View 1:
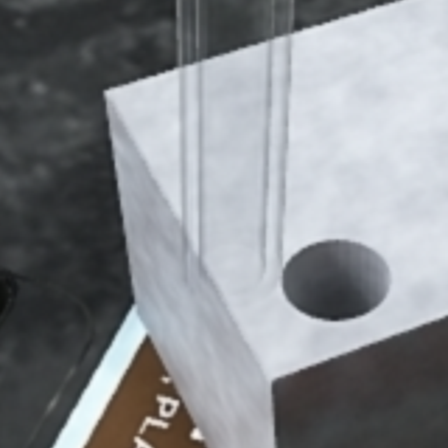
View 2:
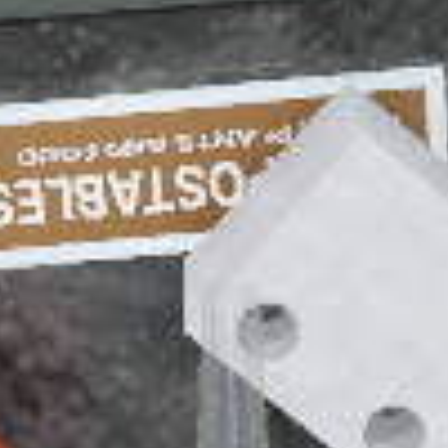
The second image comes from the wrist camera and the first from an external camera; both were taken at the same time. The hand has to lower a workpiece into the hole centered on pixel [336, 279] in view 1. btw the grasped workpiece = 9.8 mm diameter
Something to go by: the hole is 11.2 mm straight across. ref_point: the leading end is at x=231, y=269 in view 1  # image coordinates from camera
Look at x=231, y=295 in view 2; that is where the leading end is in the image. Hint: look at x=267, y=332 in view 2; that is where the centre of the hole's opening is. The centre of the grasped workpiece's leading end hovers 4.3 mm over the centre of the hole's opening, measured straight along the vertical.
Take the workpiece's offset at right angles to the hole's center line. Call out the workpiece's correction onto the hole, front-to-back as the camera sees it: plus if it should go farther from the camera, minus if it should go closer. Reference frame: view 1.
+2 mm
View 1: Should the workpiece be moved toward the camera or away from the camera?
away from the camera
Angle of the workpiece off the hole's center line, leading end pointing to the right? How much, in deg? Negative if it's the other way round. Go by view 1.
-4
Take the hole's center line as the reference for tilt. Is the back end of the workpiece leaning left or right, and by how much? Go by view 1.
Right, 4°
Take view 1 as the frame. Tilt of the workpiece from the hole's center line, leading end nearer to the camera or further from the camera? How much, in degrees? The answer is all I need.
Further, 3 degrees
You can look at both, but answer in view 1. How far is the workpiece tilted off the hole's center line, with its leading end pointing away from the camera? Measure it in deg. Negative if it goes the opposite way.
3
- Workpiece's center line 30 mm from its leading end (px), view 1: x=235, y=45
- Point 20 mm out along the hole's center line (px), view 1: x=332, y=135
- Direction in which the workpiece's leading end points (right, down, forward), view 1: [-0.07, 0.65, 0.76]
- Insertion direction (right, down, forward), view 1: [0.00, 0.68, 0.73]
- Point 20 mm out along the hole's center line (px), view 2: x=271, y=376
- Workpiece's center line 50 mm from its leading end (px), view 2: x=232, y=440
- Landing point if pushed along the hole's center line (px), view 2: x=230, y=287
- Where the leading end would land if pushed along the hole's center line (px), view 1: x=234, y=298
